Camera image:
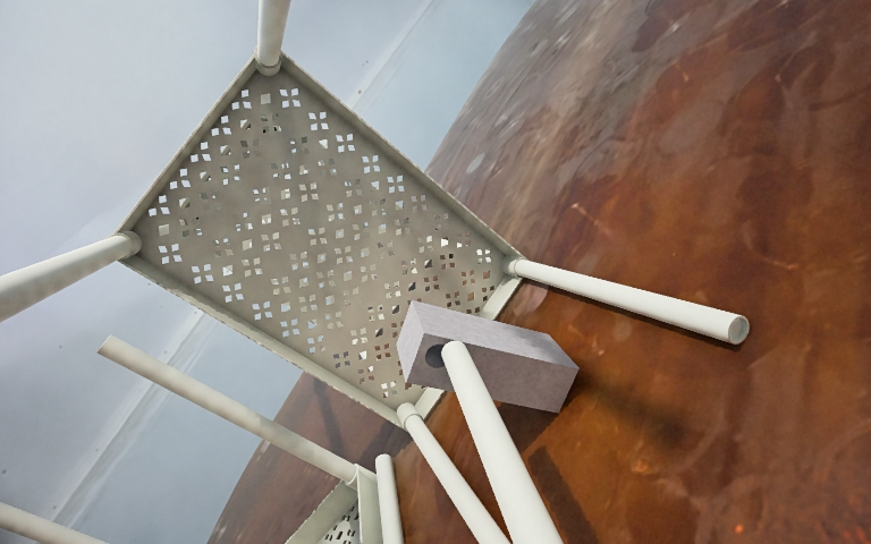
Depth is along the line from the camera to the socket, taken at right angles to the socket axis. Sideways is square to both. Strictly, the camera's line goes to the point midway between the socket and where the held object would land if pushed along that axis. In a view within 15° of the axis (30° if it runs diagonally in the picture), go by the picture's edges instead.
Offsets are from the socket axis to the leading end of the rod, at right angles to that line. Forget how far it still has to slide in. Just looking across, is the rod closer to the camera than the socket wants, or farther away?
closer
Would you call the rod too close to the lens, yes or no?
Yes
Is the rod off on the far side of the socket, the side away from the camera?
No
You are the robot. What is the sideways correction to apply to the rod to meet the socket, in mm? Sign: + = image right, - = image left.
-9.8 mm
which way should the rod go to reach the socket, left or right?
left
